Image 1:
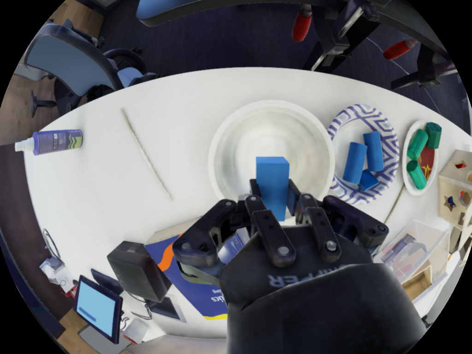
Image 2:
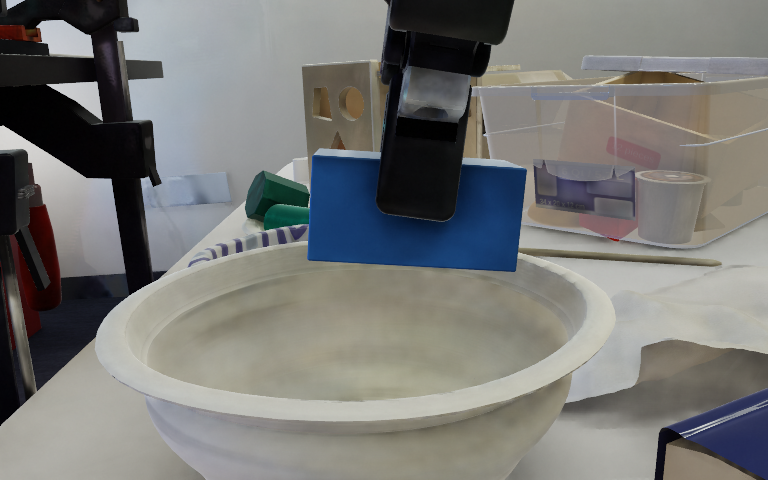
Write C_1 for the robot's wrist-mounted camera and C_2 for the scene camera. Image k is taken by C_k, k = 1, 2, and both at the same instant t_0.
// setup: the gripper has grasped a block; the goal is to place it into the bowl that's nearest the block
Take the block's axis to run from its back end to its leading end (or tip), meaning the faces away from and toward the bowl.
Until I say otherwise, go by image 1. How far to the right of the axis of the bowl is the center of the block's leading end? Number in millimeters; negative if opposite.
-5

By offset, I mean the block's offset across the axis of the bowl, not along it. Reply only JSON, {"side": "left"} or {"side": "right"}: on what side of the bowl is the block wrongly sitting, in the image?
{"side": "left"}

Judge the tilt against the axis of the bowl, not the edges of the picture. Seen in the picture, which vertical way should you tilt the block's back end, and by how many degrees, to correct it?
Up, 6°

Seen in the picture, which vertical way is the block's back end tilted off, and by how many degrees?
Down, 6°

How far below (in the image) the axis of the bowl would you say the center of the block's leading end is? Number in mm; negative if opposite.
+16

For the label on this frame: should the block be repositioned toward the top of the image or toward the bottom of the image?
Top

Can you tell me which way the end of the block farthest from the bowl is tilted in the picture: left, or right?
Right

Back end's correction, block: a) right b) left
b
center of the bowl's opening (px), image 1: (273, 166)
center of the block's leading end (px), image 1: (269, 183)
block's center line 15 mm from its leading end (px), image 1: (270, 188)
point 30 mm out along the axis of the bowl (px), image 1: (275, 171)
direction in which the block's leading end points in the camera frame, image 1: [0.09, -0.32, 0.94]
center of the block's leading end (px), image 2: (408, 255)
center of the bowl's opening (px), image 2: (357, 297)
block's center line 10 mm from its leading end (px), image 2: (411, 223)
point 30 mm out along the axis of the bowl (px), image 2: (352, 204)
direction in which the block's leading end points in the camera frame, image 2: [-0.07, 0.98, 0.20]
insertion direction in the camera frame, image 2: [0.04, 0.97, 0.24]
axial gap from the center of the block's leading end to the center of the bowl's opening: 14 mm
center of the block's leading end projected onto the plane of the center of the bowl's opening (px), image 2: (410, 299)
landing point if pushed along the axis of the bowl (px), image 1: (268, 180)

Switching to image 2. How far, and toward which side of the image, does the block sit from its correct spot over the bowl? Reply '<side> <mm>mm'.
right 16mm
